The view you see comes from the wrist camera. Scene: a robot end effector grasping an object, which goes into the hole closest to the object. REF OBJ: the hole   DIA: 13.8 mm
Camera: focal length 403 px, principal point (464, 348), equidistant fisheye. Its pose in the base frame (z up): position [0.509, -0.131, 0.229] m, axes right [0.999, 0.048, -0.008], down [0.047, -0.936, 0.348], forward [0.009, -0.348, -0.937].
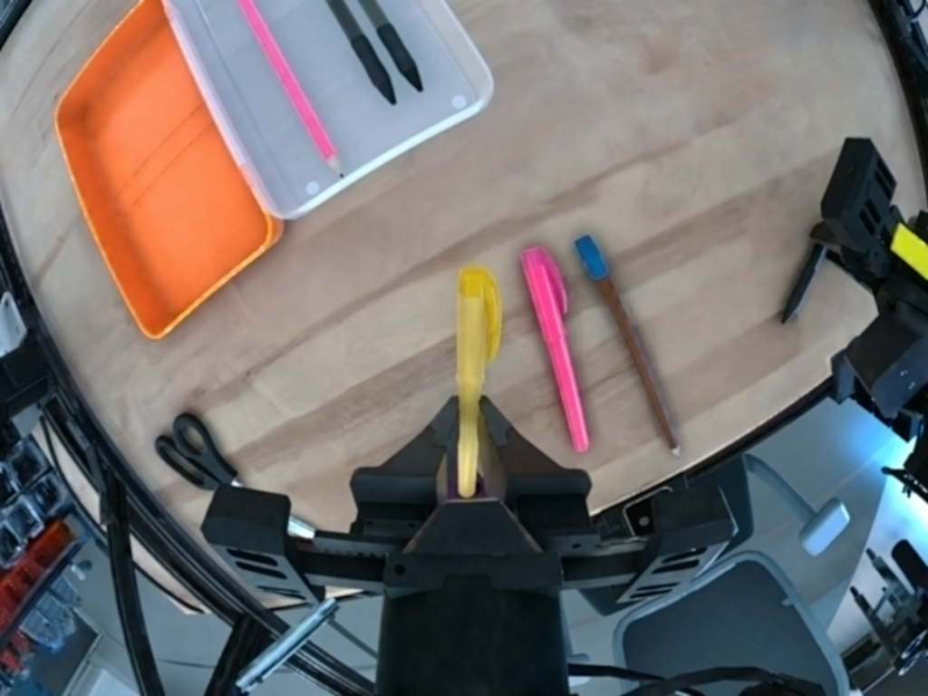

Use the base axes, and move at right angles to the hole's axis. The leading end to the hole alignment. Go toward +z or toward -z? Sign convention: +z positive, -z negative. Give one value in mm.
-6.0
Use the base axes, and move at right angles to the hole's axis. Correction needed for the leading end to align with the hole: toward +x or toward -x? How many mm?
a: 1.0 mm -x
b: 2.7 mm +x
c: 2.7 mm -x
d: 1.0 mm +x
b
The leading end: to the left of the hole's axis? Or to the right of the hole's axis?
left
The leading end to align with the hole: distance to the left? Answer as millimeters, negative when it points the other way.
-2.4
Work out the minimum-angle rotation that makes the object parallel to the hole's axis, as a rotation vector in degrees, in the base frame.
[-12, 0, -2]
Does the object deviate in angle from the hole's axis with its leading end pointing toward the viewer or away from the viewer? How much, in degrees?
away, 12°
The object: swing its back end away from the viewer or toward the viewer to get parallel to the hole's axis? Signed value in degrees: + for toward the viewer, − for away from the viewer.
-12
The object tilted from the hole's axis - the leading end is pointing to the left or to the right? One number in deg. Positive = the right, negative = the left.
1
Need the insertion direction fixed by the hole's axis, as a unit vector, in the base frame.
[0.00, -1.00, 0.00]
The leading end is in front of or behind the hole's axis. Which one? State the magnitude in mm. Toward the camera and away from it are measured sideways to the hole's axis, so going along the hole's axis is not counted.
in front, 6.1 mm
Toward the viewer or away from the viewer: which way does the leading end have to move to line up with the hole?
away
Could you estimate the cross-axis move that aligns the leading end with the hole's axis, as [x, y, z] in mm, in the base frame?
[2.7, 0.0, -6.0]
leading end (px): (466, 492)
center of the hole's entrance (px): (471, 487)
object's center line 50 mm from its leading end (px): (468, 431)
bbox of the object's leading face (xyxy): [458, 486, 474, 498]
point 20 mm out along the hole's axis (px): (473, 461)
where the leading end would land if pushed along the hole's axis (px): (466, 493)
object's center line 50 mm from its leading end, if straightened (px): (471, 419)
